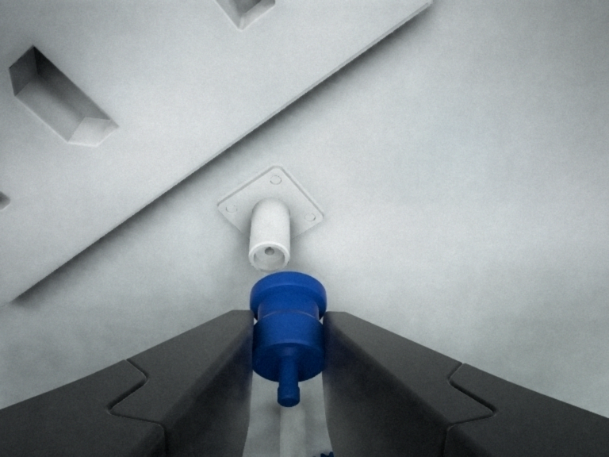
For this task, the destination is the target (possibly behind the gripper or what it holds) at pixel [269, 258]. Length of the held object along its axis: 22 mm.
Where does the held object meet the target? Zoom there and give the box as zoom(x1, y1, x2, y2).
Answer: zoom(190, 197, 450, 457)
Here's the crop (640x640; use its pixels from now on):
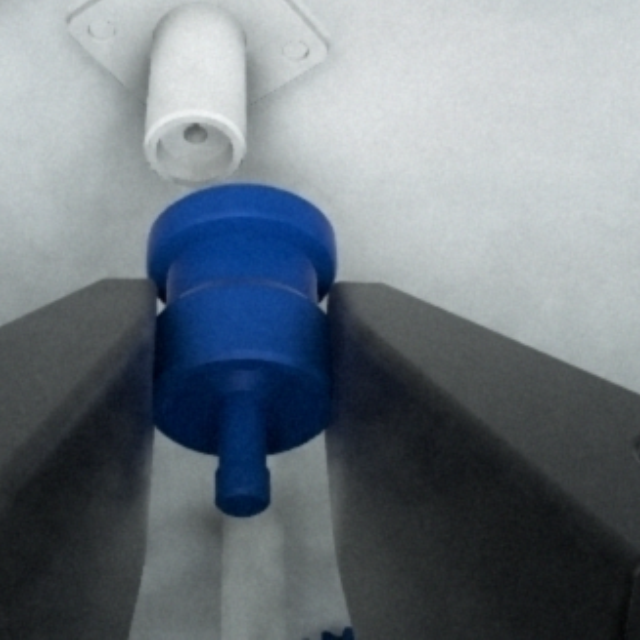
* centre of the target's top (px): x=194, y=152
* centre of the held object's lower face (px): x=241, y=241
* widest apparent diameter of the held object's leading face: 188 px
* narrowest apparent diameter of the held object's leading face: 119 px
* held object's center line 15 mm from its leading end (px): x=242, y=411
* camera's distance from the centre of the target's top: 10.6 cm
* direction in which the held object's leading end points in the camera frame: [-0.02, -0.69, 0.72]
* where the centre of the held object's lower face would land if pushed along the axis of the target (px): x=241, y=174
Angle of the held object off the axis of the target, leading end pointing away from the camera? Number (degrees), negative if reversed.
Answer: -6
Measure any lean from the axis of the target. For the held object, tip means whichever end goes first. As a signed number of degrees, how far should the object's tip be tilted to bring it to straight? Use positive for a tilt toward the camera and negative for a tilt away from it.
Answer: -6°
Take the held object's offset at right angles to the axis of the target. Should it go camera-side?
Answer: Yes.
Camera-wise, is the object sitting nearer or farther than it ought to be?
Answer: farther
